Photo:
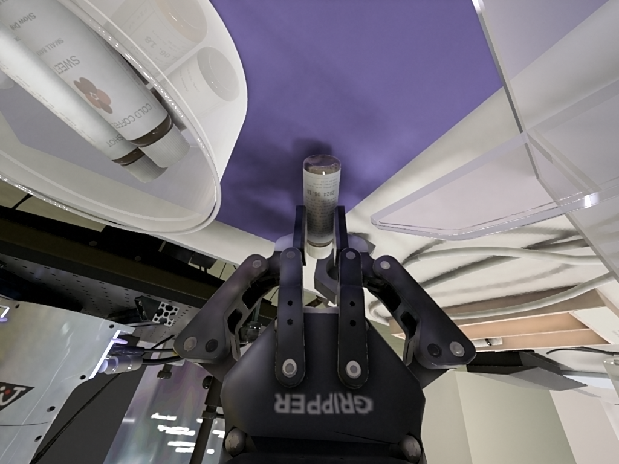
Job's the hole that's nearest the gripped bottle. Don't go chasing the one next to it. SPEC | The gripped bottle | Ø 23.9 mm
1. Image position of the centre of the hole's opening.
[339, 268]
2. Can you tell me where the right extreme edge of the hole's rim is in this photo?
[352, 269]
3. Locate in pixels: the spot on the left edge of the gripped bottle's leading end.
[306, 249]
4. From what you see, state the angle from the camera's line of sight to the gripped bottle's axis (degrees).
46°
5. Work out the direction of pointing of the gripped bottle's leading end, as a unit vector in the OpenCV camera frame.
[0.00, 0.78, 0.63]
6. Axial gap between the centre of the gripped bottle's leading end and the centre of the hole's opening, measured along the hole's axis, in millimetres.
26.4 mm
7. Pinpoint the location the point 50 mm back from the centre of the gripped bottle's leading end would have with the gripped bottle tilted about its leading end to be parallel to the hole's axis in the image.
[318, 212]
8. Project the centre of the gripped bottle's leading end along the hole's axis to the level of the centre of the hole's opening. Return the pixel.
[319, 264]
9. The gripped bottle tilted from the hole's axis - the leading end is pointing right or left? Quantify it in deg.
left, 1°
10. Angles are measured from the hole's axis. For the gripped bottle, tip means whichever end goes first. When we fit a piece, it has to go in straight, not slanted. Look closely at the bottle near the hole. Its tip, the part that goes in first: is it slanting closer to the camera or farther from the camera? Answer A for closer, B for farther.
A
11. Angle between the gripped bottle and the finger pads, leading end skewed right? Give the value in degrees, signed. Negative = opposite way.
-1
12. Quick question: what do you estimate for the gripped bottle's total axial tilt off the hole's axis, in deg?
17°
